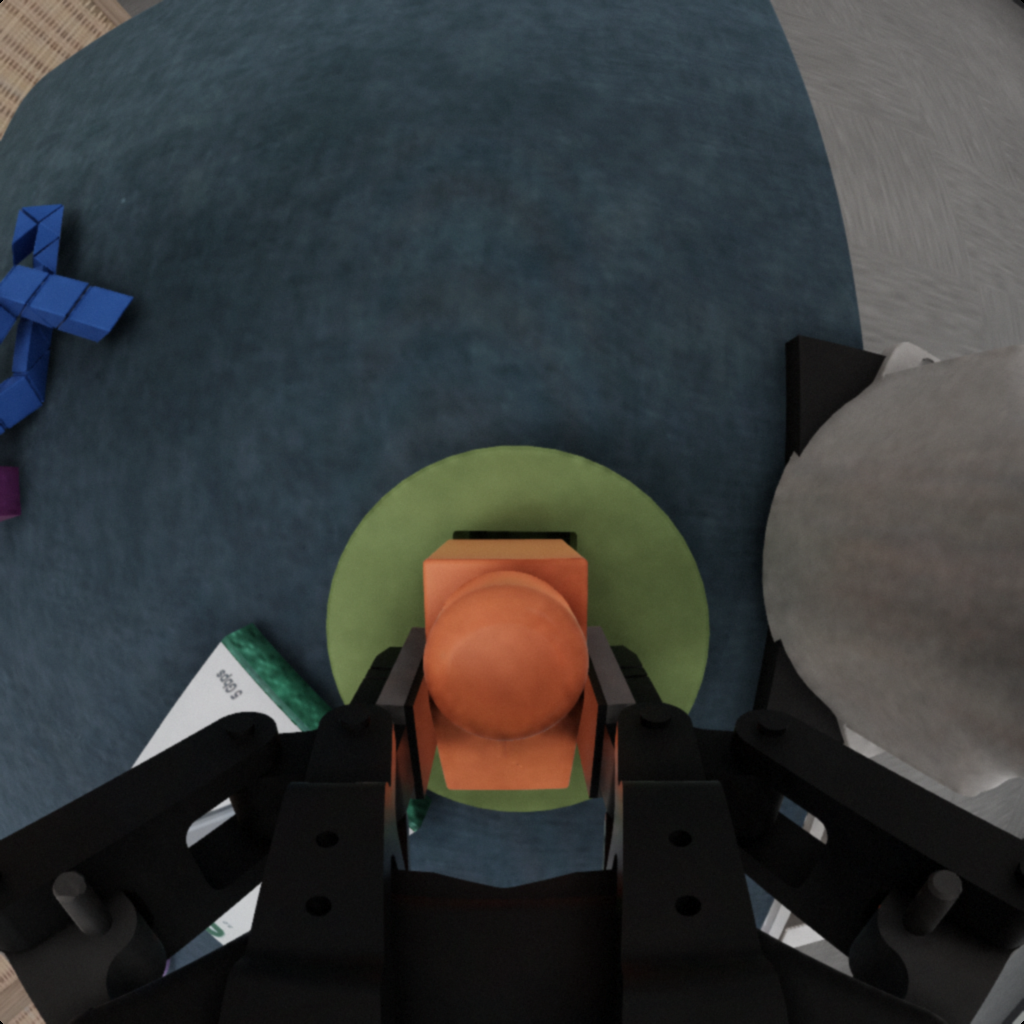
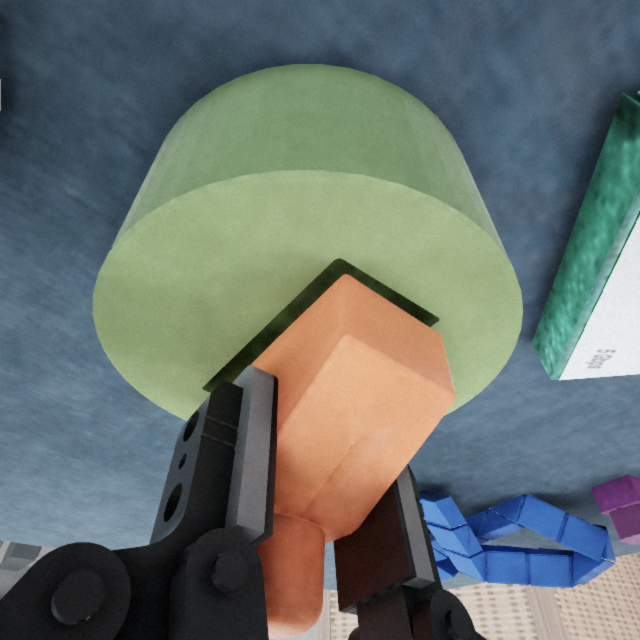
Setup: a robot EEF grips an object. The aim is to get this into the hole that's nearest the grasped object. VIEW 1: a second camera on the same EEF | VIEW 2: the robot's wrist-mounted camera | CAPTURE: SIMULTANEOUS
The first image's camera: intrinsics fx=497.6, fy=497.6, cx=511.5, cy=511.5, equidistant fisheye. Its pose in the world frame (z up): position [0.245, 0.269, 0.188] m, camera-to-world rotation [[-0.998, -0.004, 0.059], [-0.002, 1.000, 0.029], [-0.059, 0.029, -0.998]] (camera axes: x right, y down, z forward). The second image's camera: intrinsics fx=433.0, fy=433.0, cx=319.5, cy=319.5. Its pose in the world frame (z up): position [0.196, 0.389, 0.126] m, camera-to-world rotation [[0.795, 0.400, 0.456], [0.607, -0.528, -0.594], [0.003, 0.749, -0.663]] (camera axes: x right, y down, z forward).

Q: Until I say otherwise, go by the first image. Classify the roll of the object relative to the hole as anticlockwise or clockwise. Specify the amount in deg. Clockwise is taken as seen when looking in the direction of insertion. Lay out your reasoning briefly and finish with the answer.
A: Across its leading end, its midline runs from (449, 655) to (564, 654)
Matched to the hole, that would run from (449, 654) to (564, 655)
So it's rolled about 1° anticlockwise
So: 1 deg anticlockwise
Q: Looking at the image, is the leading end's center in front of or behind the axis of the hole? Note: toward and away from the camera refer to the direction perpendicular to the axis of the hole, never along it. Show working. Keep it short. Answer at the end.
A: The first image: leading end at (507, 655), hole at (514, 649)
The second image: leading end at (315, 370), hole at (309, 357)
Let g be the gap along the axis, d the offset away from the first image's camera, and s the offset to the right in the first image
s ≈ -1.5 mm
In the first image it looks 2.0 mm out along the axis: 0.31 g + 0.95 d + 0.02 s = 2.0
In the second image it looks 3.5 mm out along the axis: 0.8 g - 0.41 d - 0.43 s = 3.5
Solving: g = 4.0 mm, d = 0.8 mm
So: behind
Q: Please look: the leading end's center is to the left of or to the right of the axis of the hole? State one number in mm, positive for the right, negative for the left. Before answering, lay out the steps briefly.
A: Leading end at (507, 655), hole at (514, 649)
Gap along the axis ≈ 4.1 mm
Pushed straight in, it lands at (508, 651)
Its miss has a component of 5.3 px to the left
Scale that way ≈ 3.6 px/mm
Offset = 5.3 / 3.6 = 1.5 mm
So: -1.5
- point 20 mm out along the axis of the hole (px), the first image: (509, 674)
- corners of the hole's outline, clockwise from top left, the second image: (200, 389), (337, 255), (441, 319), (291, 421)
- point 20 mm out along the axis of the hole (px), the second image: (308, 423)
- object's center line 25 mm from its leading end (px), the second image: (311, 456)
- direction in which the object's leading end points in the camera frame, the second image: [0.03, -0.72, 0.70]
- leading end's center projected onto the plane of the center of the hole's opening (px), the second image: (315, 358)
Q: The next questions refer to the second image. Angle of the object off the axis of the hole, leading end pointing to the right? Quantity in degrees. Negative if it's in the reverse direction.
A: 2
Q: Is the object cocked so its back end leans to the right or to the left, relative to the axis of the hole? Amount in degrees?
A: 2 deg left
